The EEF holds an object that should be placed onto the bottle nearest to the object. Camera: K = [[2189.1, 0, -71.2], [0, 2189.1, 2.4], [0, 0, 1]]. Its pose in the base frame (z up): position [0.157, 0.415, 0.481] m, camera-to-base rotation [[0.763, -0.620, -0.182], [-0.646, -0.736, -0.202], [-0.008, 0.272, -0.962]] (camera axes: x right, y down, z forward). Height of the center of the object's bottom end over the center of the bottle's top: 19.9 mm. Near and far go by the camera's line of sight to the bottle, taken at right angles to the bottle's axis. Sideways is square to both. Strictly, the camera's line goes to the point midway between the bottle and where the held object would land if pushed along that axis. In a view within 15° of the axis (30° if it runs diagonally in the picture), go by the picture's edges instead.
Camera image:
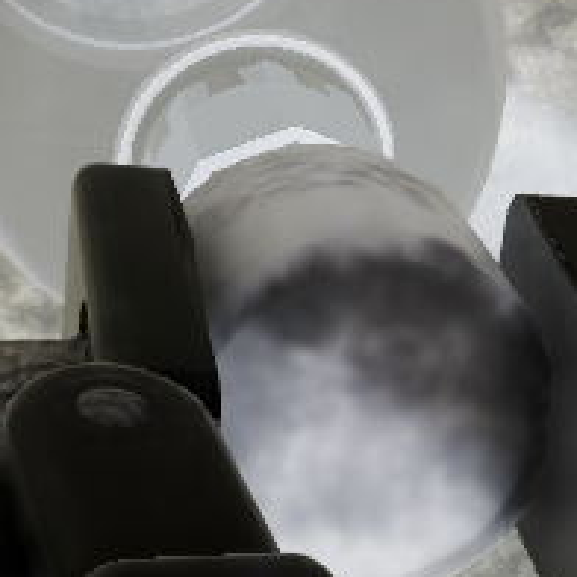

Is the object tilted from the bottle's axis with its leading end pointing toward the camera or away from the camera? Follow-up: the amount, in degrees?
away, 3 deg
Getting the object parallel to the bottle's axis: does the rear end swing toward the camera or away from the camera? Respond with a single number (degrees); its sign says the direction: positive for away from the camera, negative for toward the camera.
3
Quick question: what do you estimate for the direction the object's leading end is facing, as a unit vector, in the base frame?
[-0.03, -0.04, -1.00]
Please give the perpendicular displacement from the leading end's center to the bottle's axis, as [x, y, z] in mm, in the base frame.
[-0.8, -2.6, 0.0]
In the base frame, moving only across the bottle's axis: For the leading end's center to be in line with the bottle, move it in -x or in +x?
-x
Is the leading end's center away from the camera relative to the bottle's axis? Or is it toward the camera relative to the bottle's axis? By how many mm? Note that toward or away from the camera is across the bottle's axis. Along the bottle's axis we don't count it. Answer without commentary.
toward, 3 mm
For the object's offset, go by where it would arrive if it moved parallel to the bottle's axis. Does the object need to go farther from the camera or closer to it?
Farther from the camera, by 3 mm.
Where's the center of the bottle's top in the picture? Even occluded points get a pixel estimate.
(287, 249)
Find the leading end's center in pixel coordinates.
(312, 315)
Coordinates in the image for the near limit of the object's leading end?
(250, 156)
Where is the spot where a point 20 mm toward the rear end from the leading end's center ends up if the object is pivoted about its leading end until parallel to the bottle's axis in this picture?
(357, 430)
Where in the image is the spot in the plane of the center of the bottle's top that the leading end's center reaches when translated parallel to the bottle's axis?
(276, 223)
